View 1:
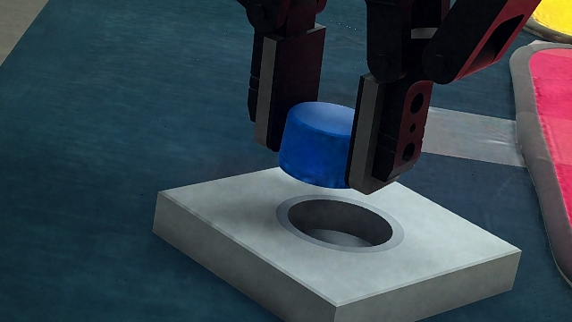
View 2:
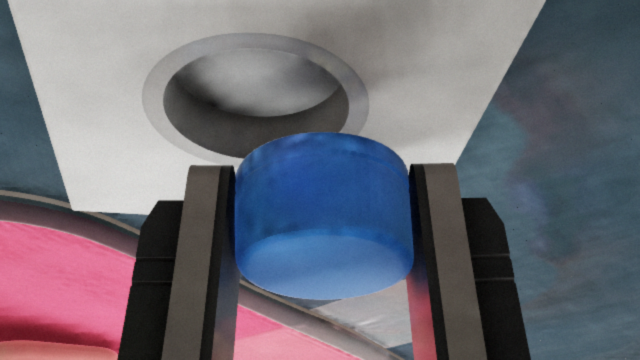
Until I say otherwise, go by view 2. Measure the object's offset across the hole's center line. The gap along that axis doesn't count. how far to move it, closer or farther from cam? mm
closer, 2.7 mm
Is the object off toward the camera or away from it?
away
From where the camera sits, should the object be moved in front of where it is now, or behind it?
in front
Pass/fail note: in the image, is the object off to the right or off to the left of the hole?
Off to the right
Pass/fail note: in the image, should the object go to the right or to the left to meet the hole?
To the left
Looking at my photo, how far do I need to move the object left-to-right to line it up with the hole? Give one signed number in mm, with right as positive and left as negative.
-11.5 mm
